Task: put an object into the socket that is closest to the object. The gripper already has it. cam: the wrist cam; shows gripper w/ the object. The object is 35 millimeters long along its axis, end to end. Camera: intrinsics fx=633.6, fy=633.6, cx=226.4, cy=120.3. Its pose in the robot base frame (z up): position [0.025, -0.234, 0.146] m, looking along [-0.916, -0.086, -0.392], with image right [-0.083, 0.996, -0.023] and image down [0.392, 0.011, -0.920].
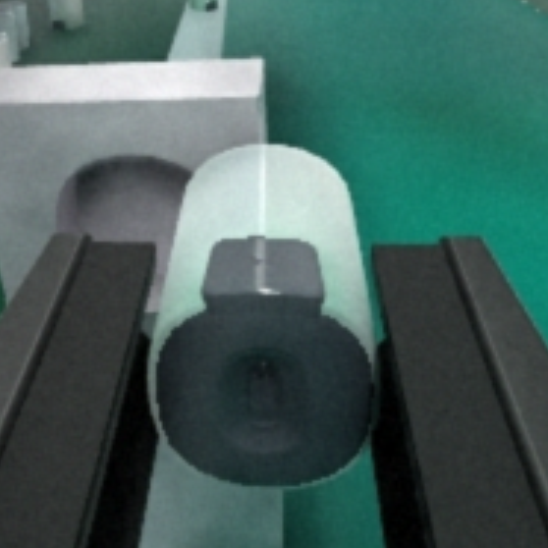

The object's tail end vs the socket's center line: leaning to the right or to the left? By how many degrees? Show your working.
Leading end at [266, 228]
30 mm back along its center line: [263, 367]
If it were straight, that would be at [259, 368]
The difference has a component of 3.7 px to the right
At about 8.53 px/mm, that's 3.7 / 8.53 = 0.4 mm
Its tail end leans asin(0.4 / 30) = 1° that way, so its leading end points to the left
Answer: 1° right

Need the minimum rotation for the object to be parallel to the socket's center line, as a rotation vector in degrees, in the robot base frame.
[0, 0, -1]

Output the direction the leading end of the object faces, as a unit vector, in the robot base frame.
[-1.00, -0.02, 0.00]

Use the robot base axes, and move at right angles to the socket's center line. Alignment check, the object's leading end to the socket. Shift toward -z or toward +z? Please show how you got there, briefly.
Move to the right ≈ -19.8 mm, along [0.00, 0.98, -0.22]
Move away from the viewer ≈ 7.2 mm, along [0.00, -0.22, -0.98]
z: -19.8 × -0.22 + 7.2 × -0.98 = -2.7 mm
Answer: -z

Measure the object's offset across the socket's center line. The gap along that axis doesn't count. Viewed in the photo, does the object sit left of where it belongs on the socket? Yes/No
No

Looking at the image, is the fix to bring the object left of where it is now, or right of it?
The fix is to bring it left.

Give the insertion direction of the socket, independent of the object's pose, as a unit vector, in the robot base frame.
[-1.00, 0.00, 0.00]

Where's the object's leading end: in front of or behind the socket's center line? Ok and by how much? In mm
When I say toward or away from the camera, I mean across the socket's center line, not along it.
7.2 mm in front

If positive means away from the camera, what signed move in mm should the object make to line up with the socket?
+7.2 mm

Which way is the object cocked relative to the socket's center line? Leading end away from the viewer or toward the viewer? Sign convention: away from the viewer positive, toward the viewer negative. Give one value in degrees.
0
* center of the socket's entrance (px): [139, 237]
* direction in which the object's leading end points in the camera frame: [0.07, -0.39, 0.92]
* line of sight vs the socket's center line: 36°

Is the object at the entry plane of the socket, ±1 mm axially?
yes
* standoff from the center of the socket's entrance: 0.3 mm
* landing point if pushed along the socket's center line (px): [266, 227]
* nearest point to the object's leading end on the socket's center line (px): [139, 239]
